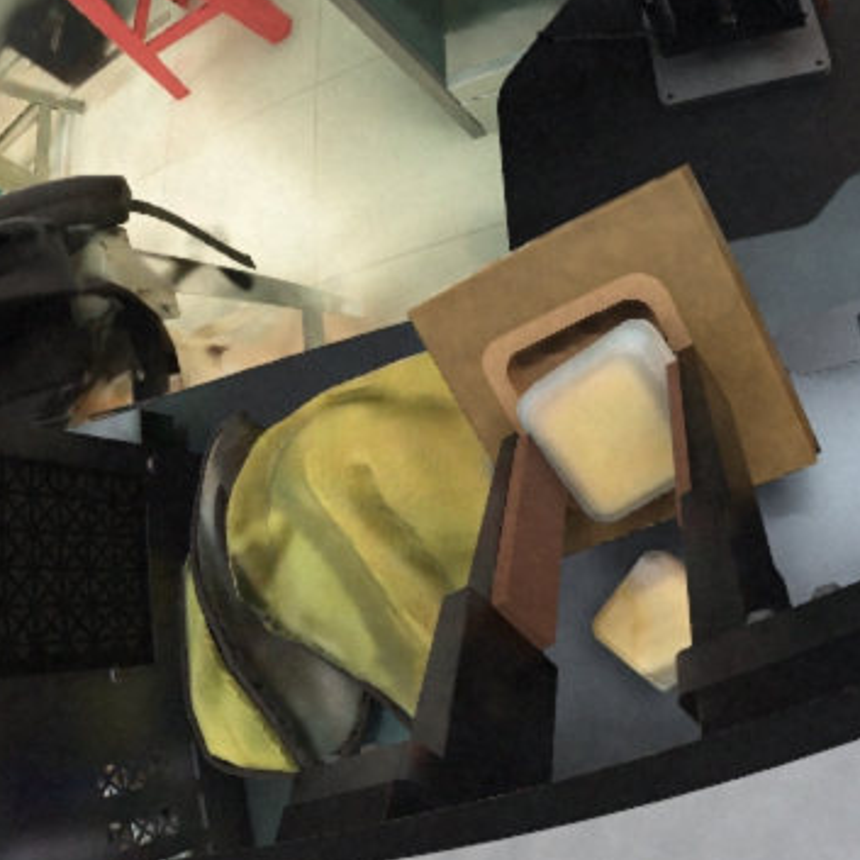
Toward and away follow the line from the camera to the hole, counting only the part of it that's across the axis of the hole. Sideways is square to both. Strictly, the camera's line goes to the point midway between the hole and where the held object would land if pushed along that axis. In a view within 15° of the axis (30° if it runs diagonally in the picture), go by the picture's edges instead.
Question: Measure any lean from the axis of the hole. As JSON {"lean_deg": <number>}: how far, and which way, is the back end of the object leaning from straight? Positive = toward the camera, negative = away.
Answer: {"lean_deg": 4}
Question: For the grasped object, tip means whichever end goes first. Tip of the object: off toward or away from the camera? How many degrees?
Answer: Away, 4°
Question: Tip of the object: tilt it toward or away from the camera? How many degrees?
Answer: Toward, 4°
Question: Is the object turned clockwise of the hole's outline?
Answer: No.
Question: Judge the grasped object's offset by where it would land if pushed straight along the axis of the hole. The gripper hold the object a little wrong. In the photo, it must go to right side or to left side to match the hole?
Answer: Left side
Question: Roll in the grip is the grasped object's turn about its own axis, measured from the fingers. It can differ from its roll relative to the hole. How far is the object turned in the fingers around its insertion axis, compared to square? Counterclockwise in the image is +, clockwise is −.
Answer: 6°
